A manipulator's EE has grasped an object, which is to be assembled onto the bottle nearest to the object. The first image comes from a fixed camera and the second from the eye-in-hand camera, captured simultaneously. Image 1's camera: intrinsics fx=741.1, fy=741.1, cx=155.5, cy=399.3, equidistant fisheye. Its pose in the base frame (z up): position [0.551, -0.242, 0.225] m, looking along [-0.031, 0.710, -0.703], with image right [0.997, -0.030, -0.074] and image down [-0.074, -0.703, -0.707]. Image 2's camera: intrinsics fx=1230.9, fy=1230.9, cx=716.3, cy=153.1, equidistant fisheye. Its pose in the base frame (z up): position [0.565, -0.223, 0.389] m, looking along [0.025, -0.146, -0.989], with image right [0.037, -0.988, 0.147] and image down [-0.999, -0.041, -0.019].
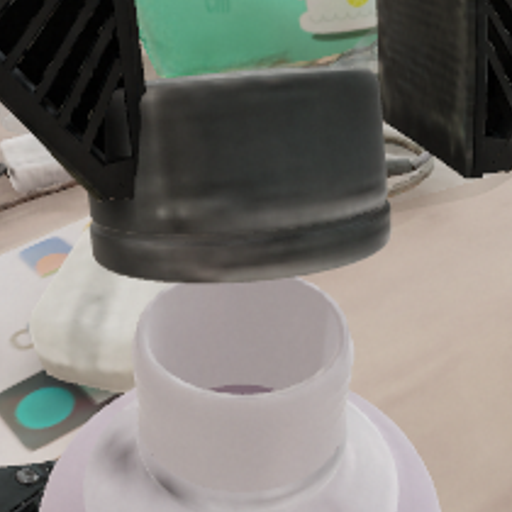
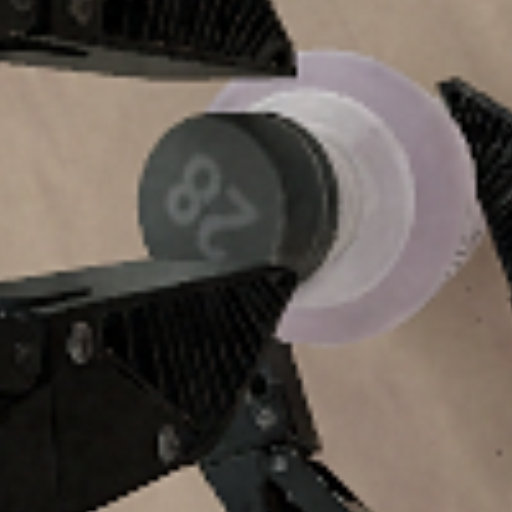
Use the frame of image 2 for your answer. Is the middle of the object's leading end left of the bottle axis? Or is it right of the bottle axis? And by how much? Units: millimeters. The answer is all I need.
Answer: 0.6 mm left
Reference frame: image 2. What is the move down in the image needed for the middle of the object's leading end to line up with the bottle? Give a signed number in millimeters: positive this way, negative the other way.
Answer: 0.0
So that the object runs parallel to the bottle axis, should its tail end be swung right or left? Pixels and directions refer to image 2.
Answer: Right
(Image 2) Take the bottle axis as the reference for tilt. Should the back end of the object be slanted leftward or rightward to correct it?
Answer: It should be slanted rightward.
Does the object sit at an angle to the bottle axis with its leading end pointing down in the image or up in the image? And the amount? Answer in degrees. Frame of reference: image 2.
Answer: 1.2° up
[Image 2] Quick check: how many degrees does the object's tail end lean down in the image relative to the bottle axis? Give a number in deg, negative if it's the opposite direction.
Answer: 1.2
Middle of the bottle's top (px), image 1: [242, 327]
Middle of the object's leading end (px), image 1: [241, 240]
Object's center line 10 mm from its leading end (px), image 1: [233, 145]
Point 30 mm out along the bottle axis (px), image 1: [240, 69]
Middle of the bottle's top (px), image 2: [279, 202]
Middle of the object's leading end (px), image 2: [263, 203]
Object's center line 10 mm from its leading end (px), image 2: [231, 205]
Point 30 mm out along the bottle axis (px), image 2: [240, 205]
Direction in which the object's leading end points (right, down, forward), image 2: [0.18, 0.00, 0.98]
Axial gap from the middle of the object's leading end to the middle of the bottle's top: 11.0 mm
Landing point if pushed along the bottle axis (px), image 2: [276, 202]
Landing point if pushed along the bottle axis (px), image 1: [241, 323]
